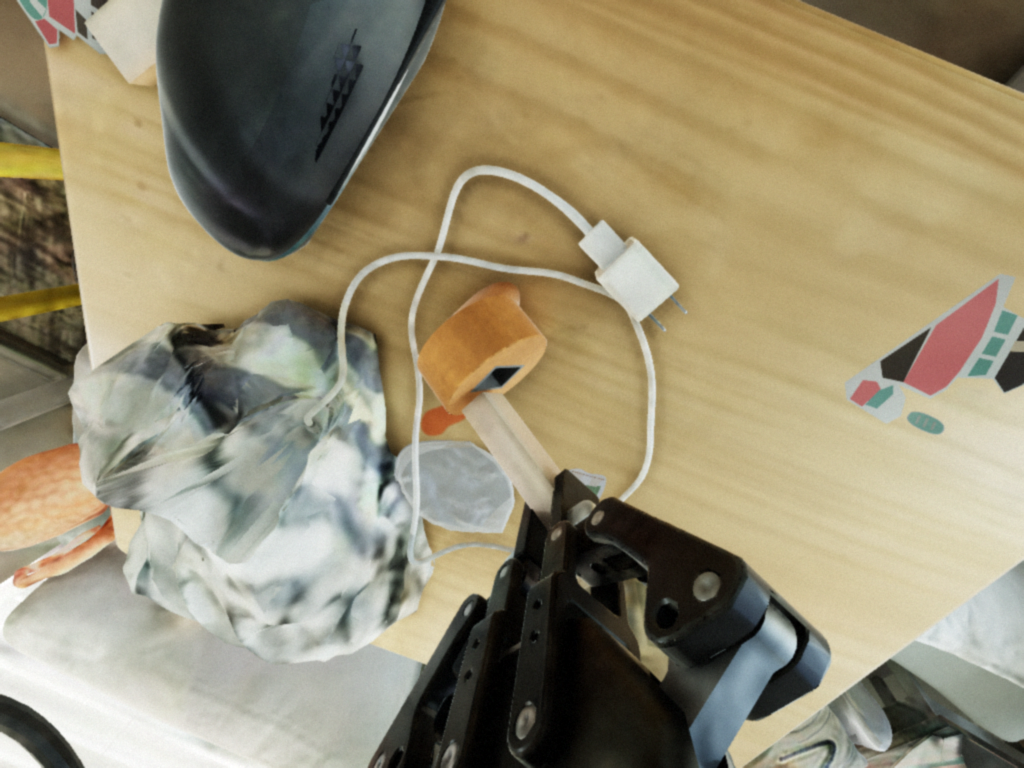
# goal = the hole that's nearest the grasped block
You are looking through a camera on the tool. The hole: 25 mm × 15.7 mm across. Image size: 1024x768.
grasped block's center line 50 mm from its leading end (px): [545, 487]
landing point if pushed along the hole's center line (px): [476, 393]
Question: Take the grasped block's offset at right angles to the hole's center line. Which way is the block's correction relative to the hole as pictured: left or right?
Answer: Right
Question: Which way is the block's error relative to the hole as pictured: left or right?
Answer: Left
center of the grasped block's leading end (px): [482, 401]
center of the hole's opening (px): [498, 378]
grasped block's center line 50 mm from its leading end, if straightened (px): [544, 487]
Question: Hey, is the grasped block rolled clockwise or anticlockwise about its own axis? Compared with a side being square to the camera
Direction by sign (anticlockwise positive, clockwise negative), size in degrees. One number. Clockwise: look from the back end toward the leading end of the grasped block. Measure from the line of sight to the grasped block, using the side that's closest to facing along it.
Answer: 20
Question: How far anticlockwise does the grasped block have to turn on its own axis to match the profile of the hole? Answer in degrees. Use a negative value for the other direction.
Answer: 9
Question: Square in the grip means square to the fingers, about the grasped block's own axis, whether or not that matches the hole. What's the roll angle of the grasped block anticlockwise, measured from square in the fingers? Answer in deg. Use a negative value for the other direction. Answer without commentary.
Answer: -8
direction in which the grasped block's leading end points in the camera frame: [-0.59, -0.76, 0.27]
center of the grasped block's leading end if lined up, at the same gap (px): [504, 385]
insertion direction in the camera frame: [-0.58, -0.77, 0.27]
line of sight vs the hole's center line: 73°
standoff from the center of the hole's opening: 0.005 m
